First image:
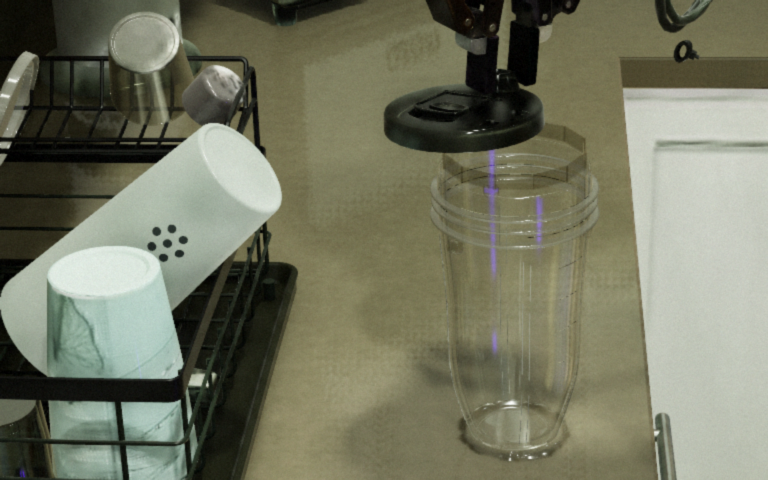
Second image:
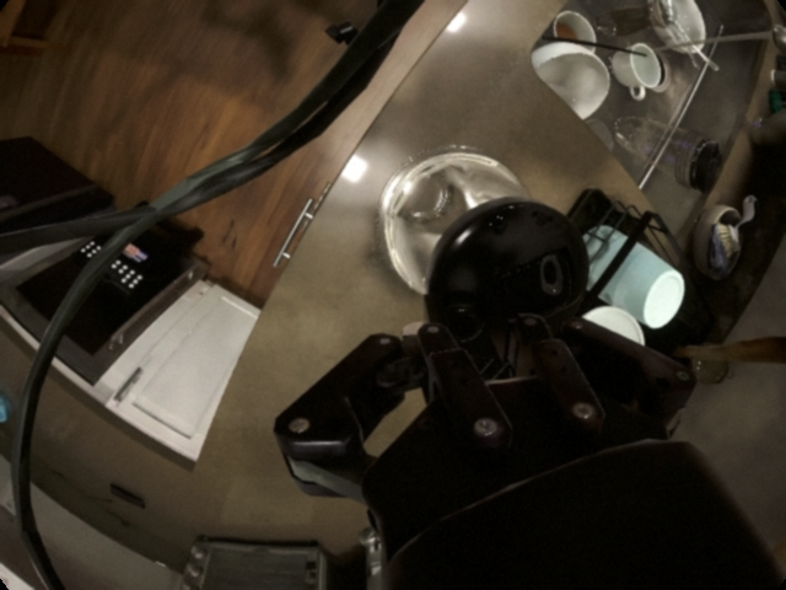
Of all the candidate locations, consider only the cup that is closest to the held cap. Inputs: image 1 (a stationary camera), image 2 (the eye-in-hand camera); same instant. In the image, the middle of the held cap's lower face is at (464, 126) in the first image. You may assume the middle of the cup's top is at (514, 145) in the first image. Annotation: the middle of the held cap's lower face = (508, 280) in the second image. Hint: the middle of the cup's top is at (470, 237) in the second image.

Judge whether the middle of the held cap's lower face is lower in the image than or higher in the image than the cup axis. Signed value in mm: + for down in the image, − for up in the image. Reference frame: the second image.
21.8
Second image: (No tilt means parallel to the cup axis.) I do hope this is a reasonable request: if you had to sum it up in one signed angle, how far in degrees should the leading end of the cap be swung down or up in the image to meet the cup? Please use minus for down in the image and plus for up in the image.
-4°
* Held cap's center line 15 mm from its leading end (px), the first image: (463, 103)
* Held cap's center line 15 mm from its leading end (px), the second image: (517, 292)
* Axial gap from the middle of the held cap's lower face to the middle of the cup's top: 9.9 mm
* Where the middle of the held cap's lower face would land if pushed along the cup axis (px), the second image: (502, 273)
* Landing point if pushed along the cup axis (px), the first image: (464, 141)
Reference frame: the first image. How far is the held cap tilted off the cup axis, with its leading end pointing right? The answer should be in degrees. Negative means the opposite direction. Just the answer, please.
2
